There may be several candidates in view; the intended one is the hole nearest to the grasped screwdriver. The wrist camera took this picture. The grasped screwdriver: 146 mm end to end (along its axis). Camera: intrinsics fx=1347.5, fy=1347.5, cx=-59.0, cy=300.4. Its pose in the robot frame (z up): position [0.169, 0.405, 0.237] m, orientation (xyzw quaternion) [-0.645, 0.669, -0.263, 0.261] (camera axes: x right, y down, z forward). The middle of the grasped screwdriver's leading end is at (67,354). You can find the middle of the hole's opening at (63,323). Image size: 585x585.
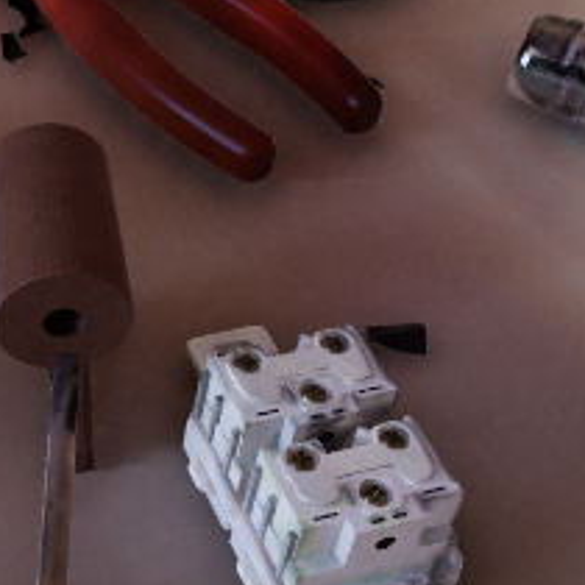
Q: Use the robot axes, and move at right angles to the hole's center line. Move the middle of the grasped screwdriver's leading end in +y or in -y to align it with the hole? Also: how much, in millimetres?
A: 0 mm
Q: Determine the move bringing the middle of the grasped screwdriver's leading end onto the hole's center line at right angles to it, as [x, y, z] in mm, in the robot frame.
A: [0.0, 0.0, -0.4]
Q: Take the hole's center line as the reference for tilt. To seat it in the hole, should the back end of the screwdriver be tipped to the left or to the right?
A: right
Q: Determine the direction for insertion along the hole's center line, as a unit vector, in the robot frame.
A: [1.00, 0.00, 0.00]
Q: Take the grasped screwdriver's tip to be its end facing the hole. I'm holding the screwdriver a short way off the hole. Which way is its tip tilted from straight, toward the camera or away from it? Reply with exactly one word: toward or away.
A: away
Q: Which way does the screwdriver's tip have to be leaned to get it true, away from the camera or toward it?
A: Toward
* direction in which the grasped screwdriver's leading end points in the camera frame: [0.11, -0.69, 0.71]
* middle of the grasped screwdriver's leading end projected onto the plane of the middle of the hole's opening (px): (63,321)
